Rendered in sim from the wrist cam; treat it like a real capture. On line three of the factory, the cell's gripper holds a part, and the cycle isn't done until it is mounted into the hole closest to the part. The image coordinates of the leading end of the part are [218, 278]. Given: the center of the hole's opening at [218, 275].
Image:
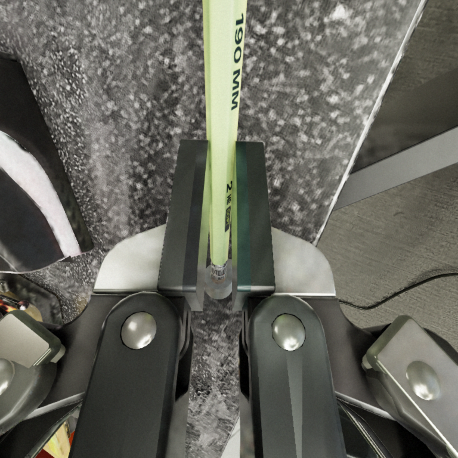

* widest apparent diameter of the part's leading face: 14 px
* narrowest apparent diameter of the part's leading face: 12 px
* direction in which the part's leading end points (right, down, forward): [-0.04, 0.62, 0.78]
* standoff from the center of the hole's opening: 0.016 m
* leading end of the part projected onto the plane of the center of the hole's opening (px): [218, 290]
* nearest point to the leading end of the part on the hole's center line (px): [218, 261]
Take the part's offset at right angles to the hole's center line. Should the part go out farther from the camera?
Yes
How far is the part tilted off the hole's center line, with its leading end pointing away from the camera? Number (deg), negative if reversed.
-1
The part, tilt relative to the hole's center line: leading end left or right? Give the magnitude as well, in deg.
1 deg left
